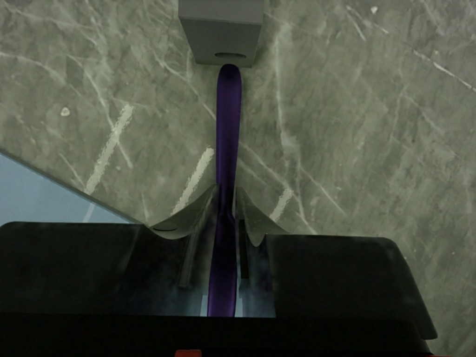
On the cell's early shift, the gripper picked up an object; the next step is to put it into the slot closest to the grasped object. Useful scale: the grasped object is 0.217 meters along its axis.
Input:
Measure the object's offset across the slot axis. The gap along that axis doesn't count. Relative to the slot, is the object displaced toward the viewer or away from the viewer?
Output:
Toward the viewer

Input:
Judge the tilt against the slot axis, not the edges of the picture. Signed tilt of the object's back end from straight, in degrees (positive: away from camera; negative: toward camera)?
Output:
-8°
